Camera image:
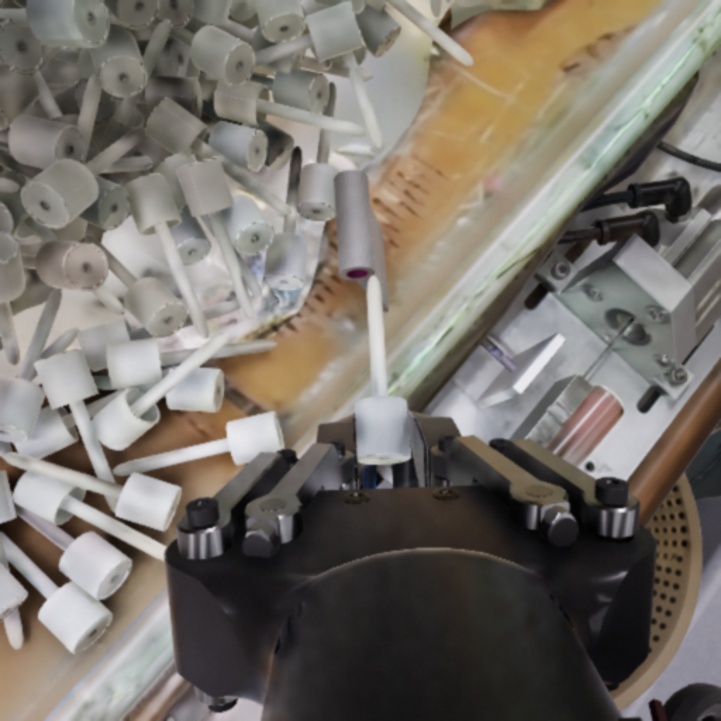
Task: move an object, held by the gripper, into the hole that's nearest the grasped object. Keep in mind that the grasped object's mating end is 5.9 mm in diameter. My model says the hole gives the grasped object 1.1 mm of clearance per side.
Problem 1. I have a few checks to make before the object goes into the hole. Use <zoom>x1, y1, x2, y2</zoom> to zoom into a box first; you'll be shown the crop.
<zoom>300, 210, 450, 360</zoom>
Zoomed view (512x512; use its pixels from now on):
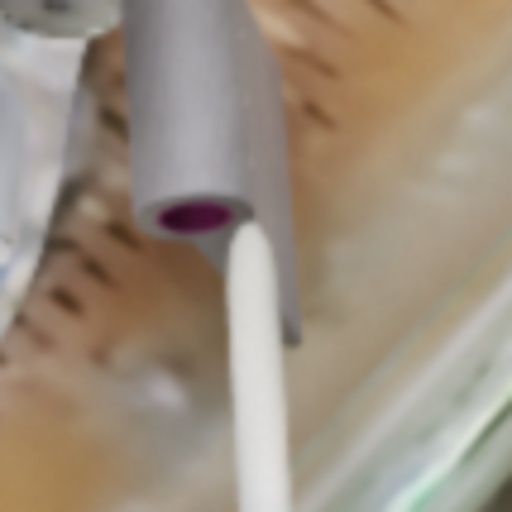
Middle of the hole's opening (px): (194, 217)
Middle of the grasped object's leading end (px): (248, 224)
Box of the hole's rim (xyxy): [161, 204, 227, 230]
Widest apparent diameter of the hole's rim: 67 px
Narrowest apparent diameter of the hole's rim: 26 px
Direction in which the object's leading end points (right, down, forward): [-0.05, -0.94, 0.34]
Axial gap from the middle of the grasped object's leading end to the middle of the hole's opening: 2.7 mm
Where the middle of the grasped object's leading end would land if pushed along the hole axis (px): (247, 203)
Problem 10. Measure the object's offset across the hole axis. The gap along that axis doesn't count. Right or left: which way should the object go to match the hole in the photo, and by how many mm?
Left, 6.4 mm
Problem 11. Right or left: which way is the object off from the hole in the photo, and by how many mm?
Right, 6.4 mm
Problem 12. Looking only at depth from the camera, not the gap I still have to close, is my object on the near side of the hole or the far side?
It's on the near side.
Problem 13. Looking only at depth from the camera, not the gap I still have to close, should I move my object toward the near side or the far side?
Toward the far side.
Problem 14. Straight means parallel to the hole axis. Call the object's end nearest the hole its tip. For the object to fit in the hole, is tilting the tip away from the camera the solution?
No
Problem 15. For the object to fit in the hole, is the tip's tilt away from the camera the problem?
Yes
